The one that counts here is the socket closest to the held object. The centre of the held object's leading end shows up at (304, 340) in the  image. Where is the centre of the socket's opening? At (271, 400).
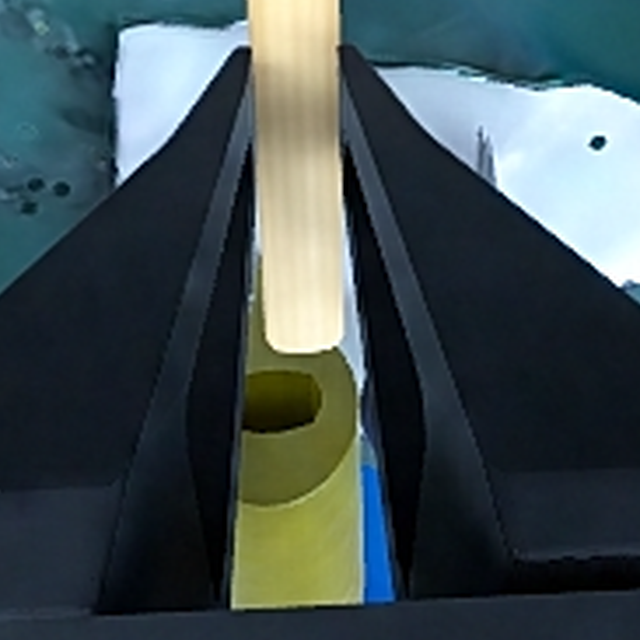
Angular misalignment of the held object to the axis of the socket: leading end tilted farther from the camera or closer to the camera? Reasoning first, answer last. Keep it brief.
If it were straight, the held object would be seen about 36° from end-on
It's seen about 41° from end-on
Its back end leans 41 - 36 = 5° farther from the camera, so its leading end points closer to the camera
Answer: closer
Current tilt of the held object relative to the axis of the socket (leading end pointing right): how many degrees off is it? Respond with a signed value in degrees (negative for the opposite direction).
-2
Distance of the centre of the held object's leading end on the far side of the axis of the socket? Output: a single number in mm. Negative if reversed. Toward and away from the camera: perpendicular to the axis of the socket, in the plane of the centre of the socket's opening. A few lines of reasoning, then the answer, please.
Leading end at (304, 340), socket at (271, 400)
Gap along the axis ≈ 20.2 mm
Pushed straight in, it lands at (309, 412)
Its miss has a component of 17.9 px closer to the camera
Scale that way ≈ 5.35 px/mm
Offset = 17.9 / 5.35 = 3.3 mm
Answer: -3.3
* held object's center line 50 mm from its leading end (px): (296, 107)
